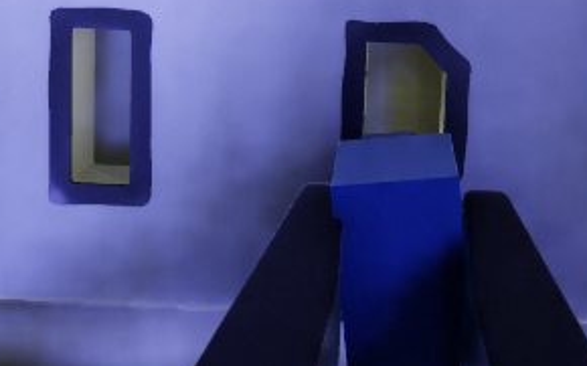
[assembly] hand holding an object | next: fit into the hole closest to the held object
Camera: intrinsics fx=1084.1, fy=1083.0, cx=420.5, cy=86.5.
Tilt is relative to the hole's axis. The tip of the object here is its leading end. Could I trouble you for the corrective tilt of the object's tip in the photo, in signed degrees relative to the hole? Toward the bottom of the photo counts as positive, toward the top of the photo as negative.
+4°
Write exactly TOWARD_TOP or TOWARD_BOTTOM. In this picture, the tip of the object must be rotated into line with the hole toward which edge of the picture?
TOWARD_BOTTOM
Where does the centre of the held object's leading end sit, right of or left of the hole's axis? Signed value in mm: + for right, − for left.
-0.5
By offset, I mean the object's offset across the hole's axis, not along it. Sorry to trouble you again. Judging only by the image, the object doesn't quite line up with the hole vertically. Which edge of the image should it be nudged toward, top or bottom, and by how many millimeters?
Top, 8.7 mm
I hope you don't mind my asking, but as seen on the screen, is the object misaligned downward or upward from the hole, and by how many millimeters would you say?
Downward, 8.7 mm
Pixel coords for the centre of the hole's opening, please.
x=404, y=118
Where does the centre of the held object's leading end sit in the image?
x=400, y=198
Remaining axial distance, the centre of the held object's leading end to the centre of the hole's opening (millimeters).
Can't tell exactly from nearly end-on: about 2 to 16 mm. A look from the side would help.
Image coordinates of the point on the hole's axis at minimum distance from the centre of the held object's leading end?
x=404, y=126
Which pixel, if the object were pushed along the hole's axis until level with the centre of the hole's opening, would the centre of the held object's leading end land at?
x=400, y=187
